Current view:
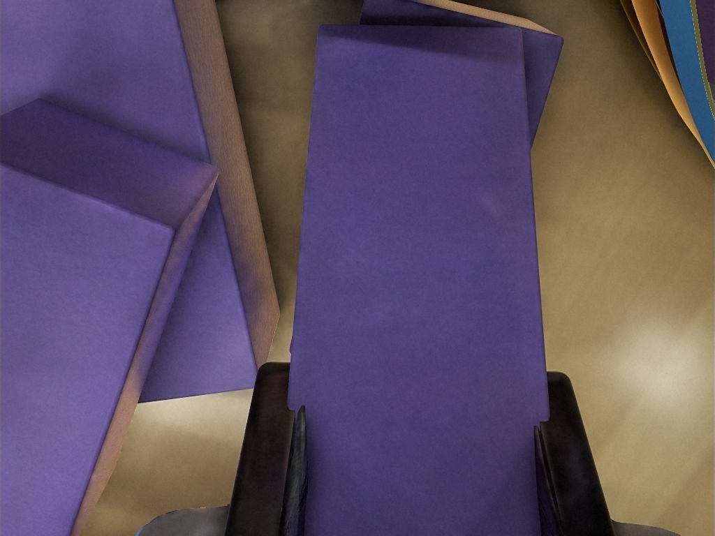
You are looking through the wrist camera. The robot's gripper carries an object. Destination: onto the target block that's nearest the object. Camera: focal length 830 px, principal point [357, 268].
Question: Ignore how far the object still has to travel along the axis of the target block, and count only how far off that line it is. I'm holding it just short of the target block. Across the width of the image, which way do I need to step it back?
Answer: To the right.

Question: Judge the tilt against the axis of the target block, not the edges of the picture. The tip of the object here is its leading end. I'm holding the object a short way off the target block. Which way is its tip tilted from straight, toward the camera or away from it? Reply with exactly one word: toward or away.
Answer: away

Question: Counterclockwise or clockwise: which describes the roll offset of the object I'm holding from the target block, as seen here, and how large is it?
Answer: Counterclockwise, 11°.

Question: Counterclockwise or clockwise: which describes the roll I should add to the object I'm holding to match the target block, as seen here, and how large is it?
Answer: Clockwise, 11°.

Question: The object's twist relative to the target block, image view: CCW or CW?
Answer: CCW

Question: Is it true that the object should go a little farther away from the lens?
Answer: No

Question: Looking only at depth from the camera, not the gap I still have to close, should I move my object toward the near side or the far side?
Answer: Toward the near side.
